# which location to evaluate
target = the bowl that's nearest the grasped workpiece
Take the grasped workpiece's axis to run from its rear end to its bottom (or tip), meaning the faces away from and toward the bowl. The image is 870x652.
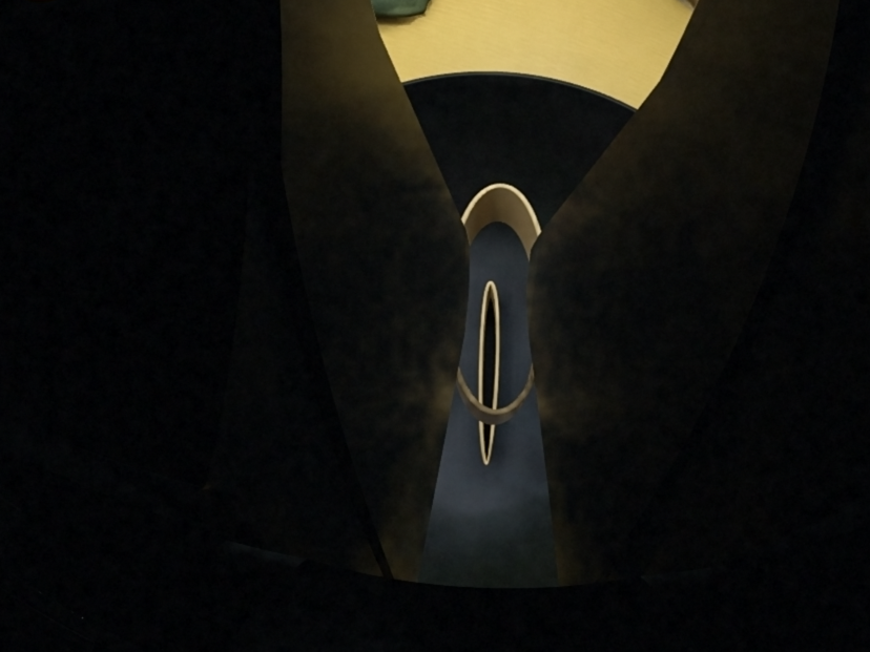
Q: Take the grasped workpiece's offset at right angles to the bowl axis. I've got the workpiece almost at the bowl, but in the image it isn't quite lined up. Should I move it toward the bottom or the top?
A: bottom
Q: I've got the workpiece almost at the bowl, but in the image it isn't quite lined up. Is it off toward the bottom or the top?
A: top
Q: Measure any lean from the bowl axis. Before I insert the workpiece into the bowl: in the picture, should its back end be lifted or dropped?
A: Dropped
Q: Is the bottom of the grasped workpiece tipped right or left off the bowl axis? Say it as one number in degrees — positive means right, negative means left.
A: -0.7
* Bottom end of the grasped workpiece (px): (495, 314)
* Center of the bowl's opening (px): (492, 345)
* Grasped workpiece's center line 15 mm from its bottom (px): (498, 288)
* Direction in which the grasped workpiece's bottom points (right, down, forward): [0.00, 0.47, 0.88]
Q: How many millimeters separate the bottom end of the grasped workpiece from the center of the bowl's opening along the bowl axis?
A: Unclear from nearly end-on: about 0 to 9 mm. A look from the side would settle it.
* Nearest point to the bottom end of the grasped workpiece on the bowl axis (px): (493, 343)
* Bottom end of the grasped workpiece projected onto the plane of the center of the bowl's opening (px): (494, 317)
